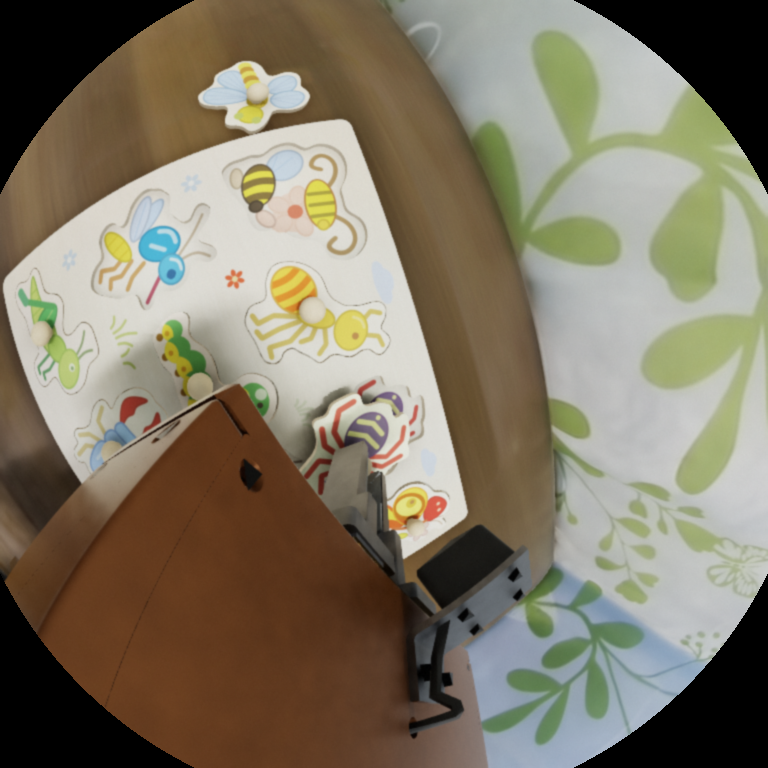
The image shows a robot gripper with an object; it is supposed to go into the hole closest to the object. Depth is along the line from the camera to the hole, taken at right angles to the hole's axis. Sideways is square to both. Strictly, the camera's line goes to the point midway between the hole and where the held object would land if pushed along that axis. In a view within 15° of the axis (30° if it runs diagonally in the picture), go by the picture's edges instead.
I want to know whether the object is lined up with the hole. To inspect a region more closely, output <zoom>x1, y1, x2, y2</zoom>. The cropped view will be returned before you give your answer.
<zoom>210, 270, 480, 540</zoom>
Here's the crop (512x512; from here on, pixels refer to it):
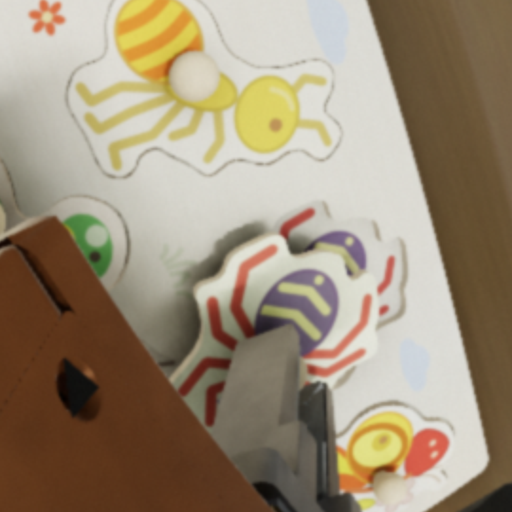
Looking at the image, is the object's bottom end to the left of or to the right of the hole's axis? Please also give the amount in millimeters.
Left, 16.5 mm
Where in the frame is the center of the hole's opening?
(320, 306)
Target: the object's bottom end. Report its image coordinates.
(278, 344)
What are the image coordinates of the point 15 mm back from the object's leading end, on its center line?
(299, 366)
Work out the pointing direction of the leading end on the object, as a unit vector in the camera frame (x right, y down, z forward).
[-0.43, -0.20, 0.88]
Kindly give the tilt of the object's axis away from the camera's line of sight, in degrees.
32 degrees
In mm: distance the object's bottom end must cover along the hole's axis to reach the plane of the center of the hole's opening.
10.4 mm
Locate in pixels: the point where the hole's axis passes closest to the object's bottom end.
(335, 319)
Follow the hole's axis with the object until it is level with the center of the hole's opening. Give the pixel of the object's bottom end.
(266, 329)
